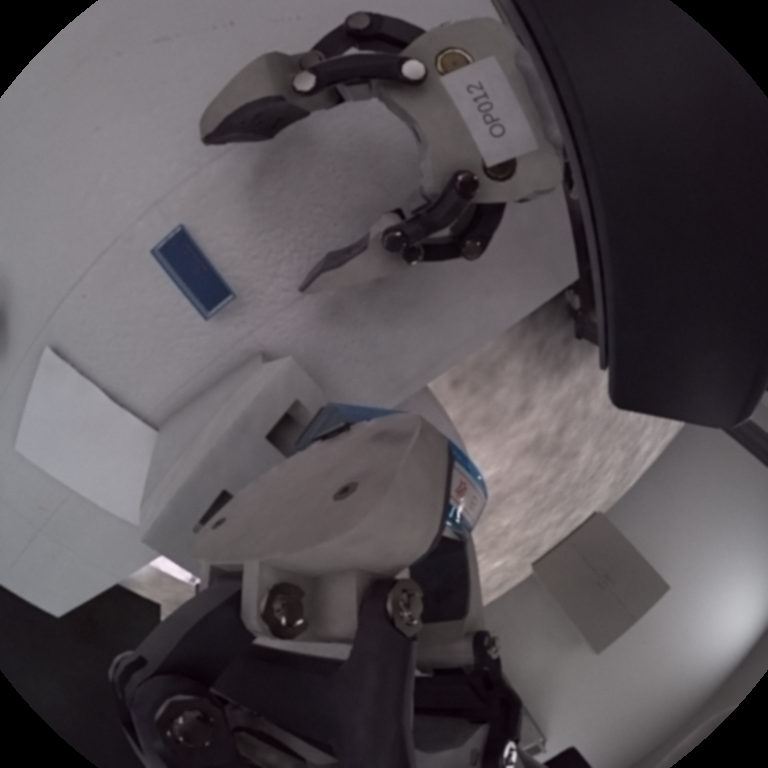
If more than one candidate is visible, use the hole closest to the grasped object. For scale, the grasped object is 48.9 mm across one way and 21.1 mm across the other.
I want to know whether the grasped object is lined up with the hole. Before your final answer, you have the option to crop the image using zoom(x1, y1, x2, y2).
zoom(170, 220, 500, 550)
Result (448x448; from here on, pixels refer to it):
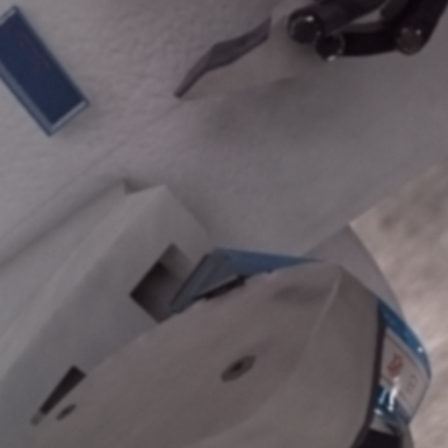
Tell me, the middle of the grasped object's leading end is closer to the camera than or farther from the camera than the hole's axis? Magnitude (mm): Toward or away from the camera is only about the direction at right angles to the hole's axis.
0 mm
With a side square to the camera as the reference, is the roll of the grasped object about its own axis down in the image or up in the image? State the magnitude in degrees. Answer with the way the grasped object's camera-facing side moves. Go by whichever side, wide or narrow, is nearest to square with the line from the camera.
20 degrees up
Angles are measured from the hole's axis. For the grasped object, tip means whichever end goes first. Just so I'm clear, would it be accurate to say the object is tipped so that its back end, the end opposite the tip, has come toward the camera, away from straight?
Yes
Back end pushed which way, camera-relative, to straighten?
Away from the camera.
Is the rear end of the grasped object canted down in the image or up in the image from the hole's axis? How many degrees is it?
1 degree down
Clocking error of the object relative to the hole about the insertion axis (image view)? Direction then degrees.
CCW 4 deg
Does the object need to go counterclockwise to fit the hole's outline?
No
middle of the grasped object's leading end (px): (243, 326)
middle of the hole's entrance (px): (201, 317)
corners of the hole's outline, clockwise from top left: (172, 241), (263, 335), (229, 384), (128, 295)
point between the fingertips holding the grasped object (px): (317, 343)
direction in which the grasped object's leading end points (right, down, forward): [-0.60, 0.04, 0.80]
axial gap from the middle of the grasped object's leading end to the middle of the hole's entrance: 25 mm
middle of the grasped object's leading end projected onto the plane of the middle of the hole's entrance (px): (201, 316)
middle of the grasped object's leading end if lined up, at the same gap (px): (244, 329)
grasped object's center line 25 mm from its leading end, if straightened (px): (302, 340)
